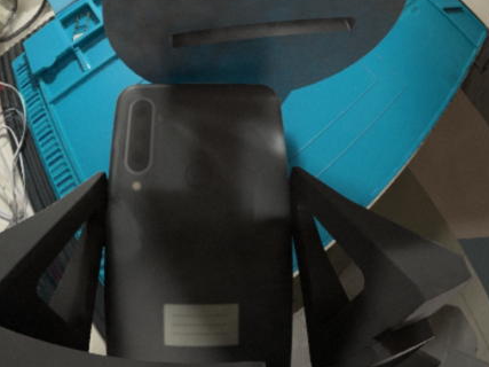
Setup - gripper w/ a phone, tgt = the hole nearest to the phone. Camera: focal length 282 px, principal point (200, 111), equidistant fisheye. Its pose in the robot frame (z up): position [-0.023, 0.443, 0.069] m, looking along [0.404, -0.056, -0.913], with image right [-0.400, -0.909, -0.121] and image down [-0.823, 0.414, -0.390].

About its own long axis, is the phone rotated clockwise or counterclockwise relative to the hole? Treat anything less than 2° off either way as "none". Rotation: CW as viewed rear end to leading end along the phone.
clockwise

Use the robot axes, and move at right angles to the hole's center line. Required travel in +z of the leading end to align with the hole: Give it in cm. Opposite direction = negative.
2.9

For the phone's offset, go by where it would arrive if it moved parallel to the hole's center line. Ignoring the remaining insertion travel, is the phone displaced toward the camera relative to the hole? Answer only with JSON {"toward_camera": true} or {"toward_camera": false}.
{"toward_camera": false}

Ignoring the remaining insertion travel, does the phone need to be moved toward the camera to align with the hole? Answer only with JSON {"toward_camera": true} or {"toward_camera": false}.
{"toward_camera": true}

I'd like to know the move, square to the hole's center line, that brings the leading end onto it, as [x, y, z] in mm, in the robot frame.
[-10.1, -29.7, 29.2]

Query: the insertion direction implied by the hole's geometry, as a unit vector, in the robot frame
[0.95, -0.32, 0.00]

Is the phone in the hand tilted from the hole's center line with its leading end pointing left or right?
right

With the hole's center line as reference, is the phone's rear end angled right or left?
left

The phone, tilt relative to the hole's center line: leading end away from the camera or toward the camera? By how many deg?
away, 1°
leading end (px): (198, 85)
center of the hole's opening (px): (268, 29)
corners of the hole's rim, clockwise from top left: (167, 34), (357, 16), (351, 30), (172, 48)
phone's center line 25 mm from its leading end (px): (198, 136)
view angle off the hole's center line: 52°
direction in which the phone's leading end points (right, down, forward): [0.00, -0.91, 0.40]
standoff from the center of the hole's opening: 0.5 cm
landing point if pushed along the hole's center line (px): (197, 77)
